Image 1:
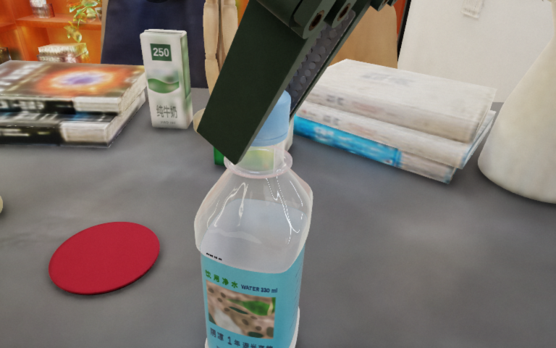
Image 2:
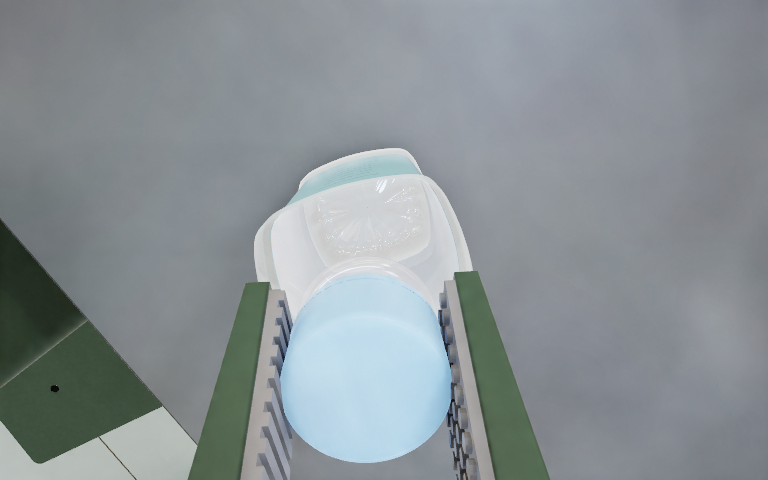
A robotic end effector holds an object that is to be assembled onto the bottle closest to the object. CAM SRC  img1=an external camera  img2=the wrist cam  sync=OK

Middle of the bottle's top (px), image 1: (258, 158)
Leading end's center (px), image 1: (254, 131)
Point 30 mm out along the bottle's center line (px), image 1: (259, 99)
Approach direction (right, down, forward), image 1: [-0.05, 0.85, 0.52]
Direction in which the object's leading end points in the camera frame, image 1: [-0.09, 0.84, 0.54]
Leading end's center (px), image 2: (366, 342)
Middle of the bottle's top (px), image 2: (367, 325)
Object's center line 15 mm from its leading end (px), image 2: (366, 382)
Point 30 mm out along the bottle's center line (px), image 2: (367, 393)
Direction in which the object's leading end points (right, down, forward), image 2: [-0.03, -0.30, 0.95]
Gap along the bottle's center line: 13.9 mm
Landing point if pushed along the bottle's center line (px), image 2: (366, 316)
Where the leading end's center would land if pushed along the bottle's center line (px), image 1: (254, 156)
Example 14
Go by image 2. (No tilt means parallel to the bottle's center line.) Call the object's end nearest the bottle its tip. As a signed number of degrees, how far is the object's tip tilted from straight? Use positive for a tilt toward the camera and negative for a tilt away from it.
+3°
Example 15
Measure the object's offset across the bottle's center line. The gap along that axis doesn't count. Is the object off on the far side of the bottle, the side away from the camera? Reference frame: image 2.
No
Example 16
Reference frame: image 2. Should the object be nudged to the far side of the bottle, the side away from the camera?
Yes
